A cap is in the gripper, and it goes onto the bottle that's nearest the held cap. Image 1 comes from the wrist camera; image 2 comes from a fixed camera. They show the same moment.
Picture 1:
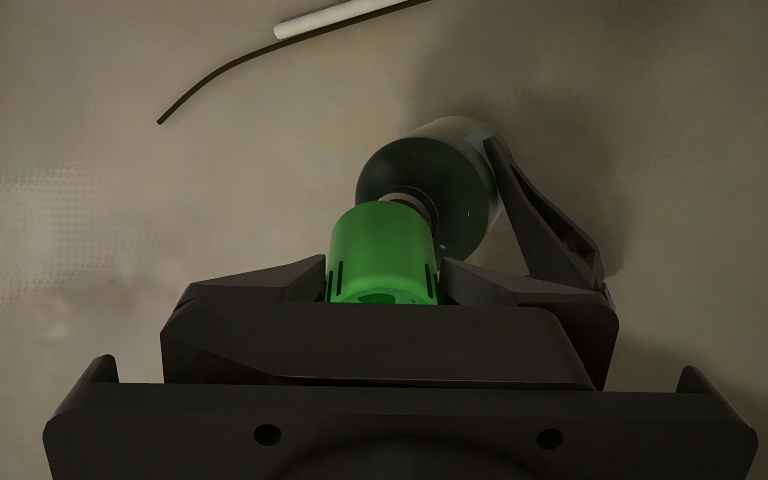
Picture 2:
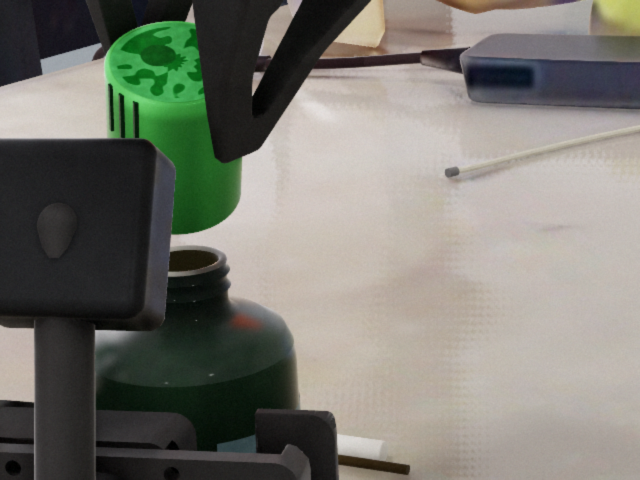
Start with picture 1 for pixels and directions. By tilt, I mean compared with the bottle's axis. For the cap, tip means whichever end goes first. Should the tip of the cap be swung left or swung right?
It should be swung right.
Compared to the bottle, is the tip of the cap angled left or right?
Left.
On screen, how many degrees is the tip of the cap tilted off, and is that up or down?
16°, up
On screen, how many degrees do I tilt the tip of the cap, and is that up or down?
16°, down
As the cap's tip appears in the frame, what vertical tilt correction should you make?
Tip tilted down
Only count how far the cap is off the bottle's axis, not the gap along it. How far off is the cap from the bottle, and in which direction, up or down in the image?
0.8 mm down
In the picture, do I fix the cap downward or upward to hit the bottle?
Fix it upward in the picture.
